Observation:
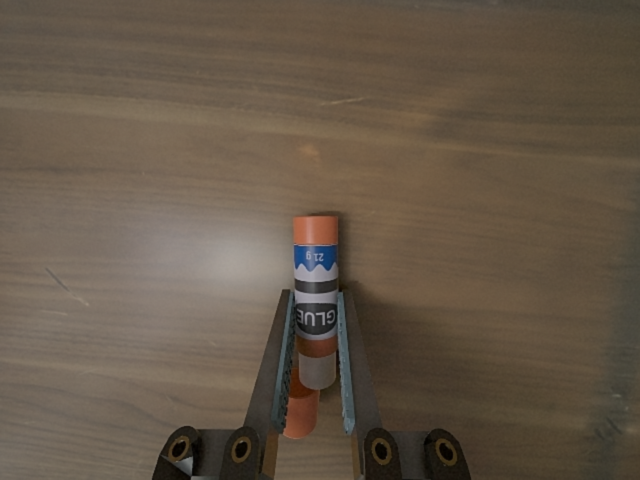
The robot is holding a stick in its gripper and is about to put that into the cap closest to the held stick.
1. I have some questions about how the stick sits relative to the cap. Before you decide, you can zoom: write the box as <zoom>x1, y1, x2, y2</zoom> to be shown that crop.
<zoom>230, 220, 450, 440</zoom>
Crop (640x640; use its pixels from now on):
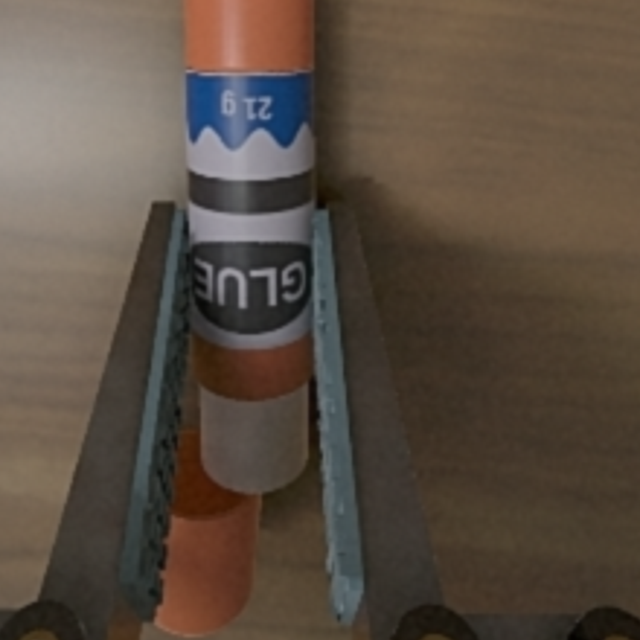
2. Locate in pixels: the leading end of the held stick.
[254, 451]
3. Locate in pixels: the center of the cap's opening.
[202, 469]
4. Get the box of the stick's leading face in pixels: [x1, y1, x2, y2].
[201, 416, 307, 494]
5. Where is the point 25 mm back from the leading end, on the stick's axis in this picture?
[253, 340]
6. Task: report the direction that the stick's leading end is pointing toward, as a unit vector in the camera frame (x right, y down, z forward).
[0.01, 1.00, 0.08]
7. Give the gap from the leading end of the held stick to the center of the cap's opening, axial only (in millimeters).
3.3 mm
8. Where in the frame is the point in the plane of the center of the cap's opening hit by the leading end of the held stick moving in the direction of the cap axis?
[253, 466]
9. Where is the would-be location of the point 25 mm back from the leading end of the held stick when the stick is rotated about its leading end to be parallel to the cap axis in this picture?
[263, 339]
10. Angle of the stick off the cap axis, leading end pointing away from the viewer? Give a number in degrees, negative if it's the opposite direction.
+1
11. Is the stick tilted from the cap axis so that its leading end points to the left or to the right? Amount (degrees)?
right, 5°
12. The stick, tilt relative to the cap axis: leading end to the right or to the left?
right
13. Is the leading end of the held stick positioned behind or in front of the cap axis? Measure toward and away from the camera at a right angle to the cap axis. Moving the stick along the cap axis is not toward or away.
behind
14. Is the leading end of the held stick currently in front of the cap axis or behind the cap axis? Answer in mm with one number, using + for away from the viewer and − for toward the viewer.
+1.9
